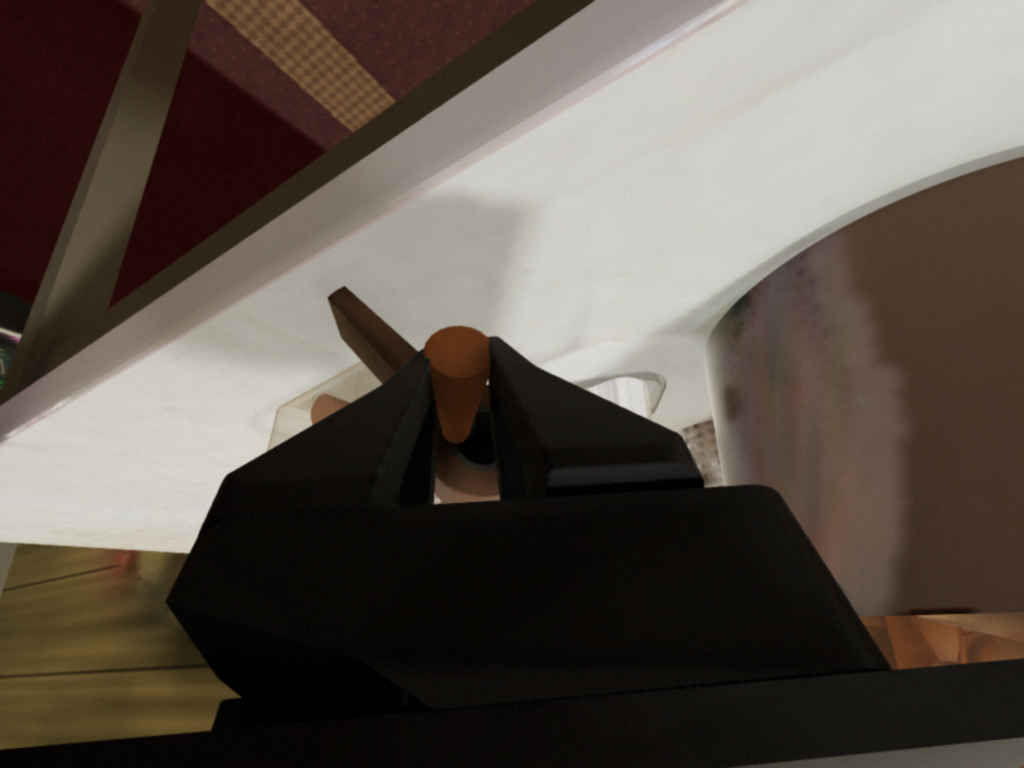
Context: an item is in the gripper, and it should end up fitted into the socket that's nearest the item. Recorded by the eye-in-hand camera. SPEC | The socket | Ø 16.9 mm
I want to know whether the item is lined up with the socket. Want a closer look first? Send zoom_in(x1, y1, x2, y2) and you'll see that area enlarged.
zoom_in(360, 310, 540, 490)
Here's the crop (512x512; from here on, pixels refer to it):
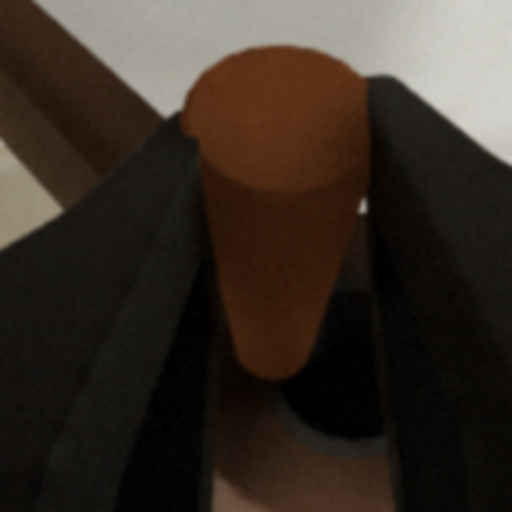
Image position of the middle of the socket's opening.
(353, 363)
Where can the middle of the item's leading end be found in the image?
(273, 353)
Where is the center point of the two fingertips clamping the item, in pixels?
(287, 150)
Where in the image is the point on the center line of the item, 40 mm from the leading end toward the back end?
(283, 116)
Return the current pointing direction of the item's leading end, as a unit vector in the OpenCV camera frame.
[-0.11, 0.58, 0.81]
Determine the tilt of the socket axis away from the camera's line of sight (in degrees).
20 degrees
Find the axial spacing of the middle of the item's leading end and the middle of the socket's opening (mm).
1 mm
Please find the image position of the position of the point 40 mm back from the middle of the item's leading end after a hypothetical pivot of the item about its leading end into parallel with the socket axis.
(284, 188)
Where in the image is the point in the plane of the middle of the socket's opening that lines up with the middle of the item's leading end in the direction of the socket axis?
(272, 357)
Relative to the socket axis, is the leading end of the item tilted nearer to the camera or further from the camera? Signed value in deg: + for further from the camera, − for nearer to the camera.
-10
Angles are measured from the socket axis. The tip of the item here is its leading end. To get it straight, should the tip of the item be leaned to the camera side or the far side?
Lean it 10° to the far side.
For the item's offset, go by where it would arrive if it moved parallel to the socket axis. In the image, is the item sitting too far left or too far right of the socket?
Left
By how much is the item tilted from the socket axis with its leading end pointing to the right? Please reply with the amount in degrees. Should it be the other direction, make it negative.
2
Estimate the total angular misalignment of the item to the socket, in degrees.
10 degrees
